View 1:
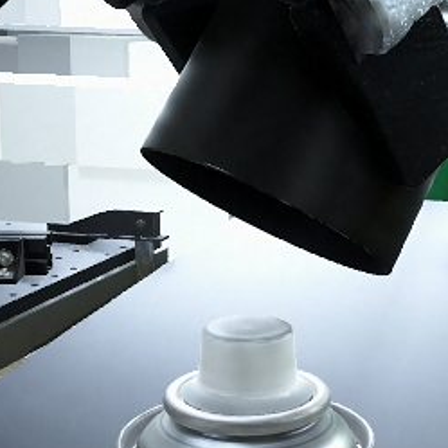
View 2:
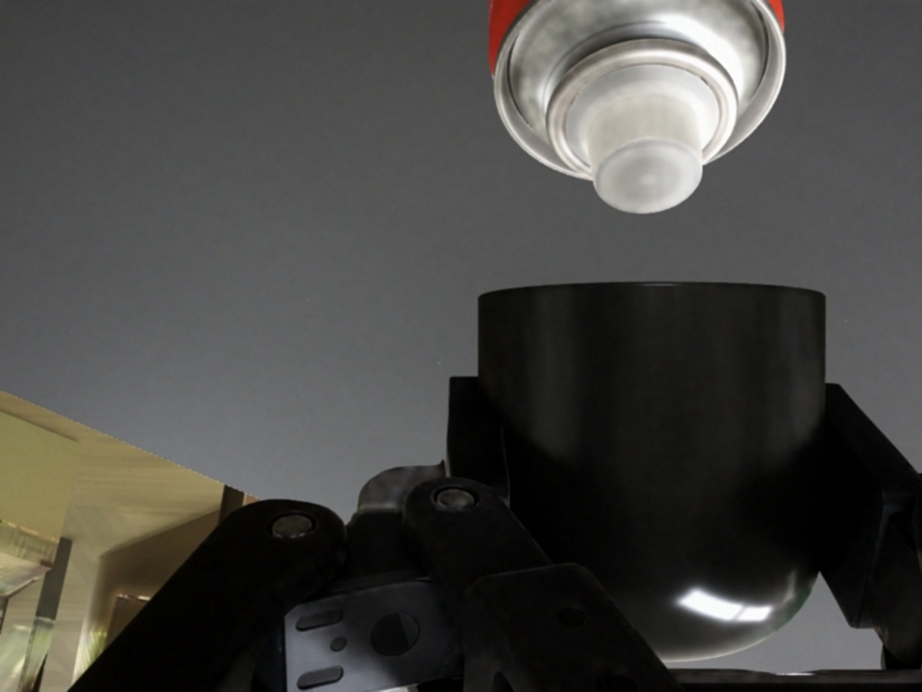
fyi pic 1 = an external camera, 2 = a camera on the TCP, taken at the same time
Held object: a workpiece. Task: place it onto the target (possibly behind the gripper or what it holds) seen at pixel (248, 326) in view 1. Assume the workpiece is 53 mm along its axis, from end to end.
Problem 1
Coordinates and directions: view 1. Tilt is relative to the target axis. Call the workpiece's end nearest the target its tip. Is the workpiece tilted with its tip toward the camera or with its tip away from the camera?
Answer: It's tilted 19° with its tip toward the camera.
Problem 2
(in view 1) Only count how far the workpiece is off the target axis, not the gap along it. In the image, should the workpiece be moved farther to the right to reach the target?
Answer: No
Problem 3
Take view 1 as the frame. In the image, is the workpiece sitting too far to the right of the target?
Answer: Yes
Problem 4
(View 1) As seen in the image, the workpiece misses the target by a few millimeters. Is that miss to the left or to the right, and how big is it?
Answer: To the right, 3.2 mm
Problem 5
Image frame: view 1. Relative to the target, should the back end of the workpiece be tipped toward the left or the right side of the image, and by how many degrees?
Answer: Toward the left side, 26 degrees
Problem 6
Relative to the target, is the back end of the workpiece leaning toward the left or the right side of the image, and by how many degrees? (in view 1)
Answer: Toward the right side, 26 degrees
